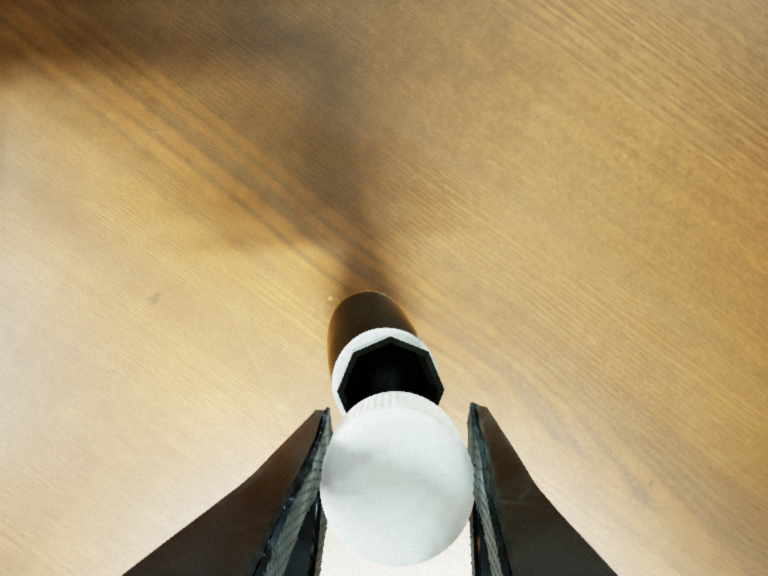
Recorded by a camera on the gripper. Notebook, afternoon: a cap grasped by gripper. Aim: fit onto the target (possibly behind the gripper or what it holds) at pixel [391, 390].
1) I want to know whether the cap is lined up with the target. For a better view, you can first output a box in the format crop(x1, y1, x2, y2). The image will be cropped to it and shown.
crop(190, 146, 620, 576)
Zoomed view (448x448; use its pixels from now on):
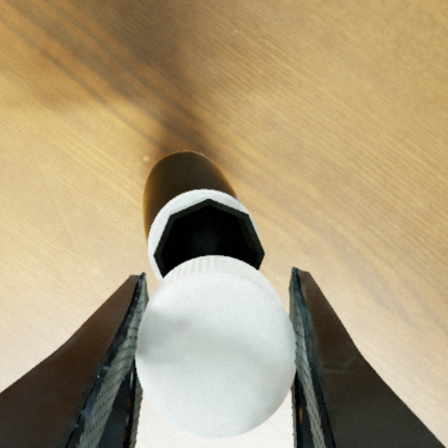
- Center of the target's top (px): [209, 254]
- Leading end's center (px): [214, 327]
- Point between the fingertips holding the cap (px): [217, 301]
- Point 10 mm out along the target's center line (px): [214, 262]
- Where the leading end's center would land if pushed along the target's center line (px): [213, 322]
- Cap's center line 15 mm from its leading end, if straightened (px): [223, 353]

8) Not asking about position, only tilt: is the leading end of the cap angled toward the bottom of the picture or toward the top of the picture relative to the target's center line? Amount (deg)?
Down, 1 degree

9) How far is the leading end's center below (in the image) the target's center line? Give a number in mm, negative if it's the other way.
15

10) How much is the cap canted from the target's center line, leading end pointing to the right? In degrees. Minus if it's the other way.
5
